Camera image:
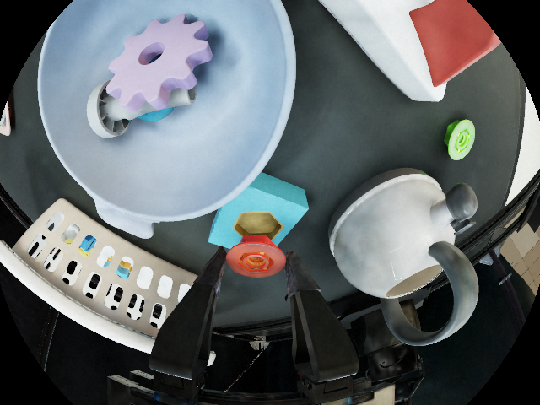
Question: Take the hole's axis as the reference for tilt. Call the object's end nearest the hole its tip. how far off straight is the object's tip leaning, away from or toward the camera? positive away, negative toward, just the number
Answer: +4°

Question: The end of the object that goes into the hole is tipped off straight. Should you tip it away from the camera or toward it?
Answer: toward

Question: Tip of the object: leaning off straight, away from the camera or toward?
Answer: Away
